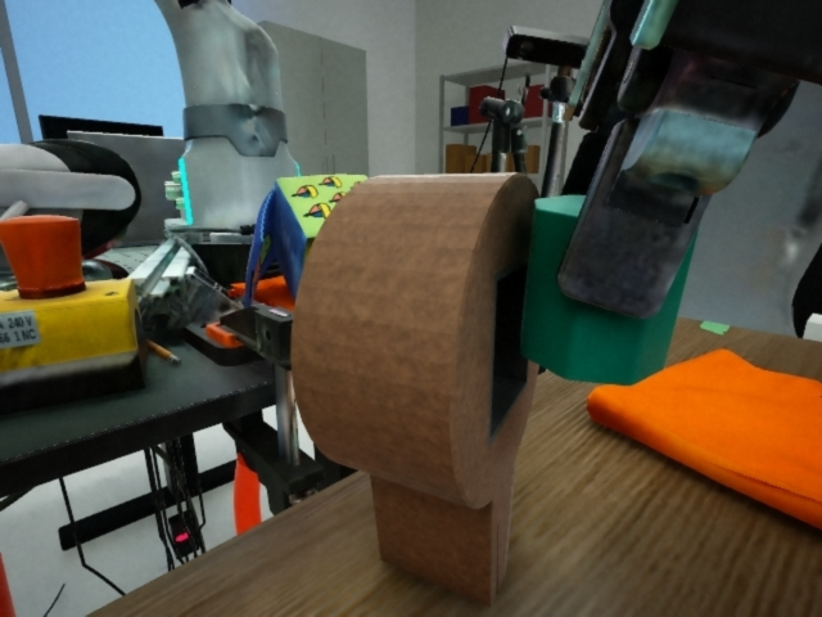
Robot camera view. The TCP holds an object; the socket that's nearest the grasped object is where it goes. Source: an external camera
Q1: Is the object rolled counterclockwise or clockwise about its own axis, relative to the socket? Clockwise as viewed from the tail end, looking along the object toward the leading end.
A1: Counterclockwise

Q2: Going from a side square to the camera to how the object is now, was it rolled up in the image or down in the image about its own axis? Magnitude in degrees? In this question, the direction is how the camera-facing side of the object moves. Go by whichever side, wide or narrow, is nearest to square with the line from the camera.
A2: Down, 18 degrees

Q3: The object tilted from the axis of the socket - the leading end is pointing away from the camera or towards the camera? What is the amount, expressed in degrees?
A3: Towards, 15 degrees

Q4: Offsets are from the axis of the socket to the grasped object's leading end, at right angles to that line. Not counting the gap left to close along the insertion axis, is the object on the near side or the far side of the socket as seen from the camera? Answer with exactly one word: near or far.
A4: near

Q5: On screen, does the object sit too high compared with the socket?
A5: Yes

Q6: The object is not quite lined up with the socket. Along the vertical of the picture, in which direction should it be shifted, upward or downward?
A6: Downward

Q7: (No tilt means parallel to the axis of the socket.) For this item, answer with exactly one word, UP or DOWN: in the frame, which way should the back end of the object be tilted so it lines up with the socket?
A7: DOWN

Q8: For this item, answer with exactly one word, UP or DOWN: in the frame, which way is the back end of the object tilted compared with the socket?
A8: UP

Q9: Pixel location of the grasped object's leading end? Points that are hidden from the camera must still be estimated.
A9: [527, 277]

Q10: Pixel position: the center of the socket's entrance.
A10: [514, 340]

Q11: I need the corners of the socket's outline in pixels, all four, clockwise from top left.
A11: [497, 281], [534, 258], [526, 382], [490, 438]

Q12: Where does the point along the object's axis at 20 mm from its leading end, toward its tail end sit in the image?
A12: [603, 283]

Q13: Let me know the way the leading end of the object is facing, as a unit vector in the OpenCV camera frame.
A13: [-0.98, -0.08, 0.20]

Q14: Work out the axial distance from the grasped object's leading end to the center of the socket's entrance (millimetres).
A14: 4 mm

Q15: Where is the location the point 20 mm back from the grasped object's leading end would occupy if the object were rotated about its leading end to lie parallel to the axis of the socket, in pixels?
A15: [605, 284]

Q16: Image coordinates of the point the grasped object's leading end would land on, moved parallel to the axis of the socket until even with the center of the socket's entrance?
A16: [513, 276]

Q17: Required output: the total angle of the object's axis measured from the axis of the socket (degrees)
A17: 15 degrees
